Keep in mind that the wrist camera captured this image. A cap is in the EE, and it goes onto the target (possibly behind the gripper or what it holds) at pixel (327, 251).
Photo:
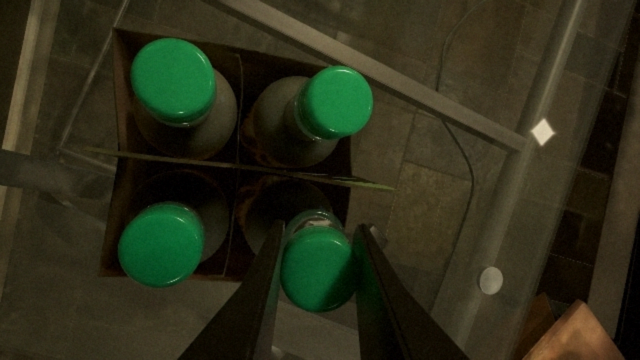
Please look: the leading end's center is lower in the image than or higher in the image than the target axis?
lower
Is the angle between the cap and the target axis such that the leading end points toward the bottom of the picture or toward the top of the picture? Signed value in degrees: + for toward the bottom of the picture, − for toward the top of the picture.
0
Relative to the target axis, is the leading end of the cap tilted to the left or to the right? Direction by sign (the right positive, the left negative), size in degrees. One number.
14
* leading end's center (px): (318, 261)
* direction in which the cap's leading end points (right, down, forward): [-0.04, -0.04, 1.00]
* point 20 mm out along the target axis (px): (346, 265)
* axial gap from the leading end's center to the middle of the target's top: 4 mm
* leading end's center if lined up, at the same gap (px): (330, 254)
